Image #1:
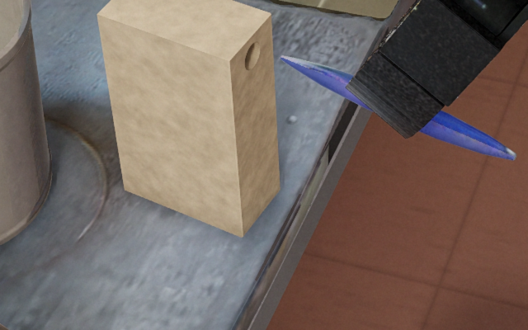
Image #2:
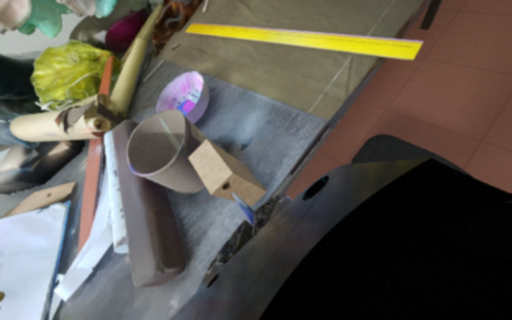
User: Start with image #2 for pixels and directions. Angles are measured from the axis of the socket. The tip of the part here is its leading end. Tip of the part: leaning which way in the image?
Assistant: Left

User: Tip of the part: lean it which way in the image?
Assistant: Right

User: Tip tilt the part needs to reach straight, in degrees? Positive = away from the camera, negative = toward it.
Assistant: +6°

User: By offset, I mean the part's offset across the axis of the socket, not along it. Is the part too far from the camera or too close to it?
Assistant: Too close to the camera, by 3 mm.

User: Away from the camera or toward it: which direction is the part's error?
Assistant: Toward the camera.
